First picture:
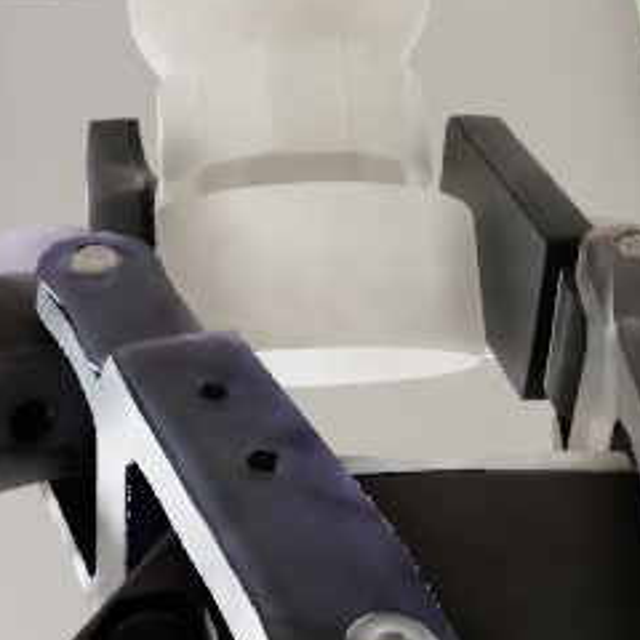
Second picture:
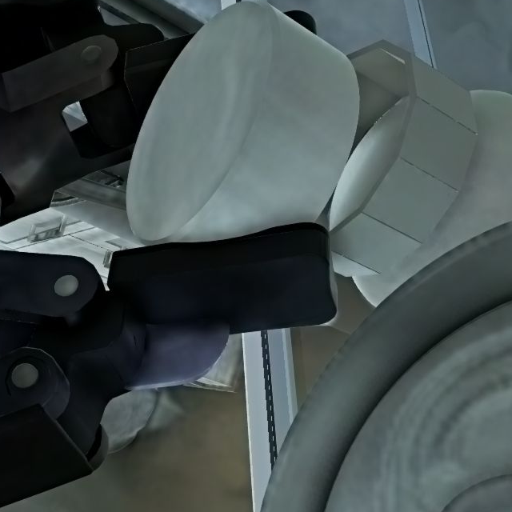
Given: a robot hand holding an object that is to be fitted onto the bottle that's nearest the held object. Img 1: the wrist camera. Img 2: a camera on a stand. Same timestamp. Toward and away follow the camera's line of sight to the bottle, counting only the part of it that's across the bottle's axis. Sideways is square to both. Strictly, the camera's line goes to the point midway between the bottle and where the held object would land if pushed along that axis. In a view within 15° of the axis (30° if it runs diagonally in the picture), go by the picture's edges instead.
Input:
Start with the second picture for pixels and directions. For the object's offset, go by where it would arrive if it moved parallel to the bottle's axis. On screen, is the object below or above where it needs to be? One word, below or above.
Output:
below
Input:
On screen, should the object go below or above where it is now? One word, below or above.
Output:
above
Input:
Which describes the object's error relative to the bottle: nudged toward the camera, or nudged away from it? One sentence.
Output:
It's nudged away from the camera.
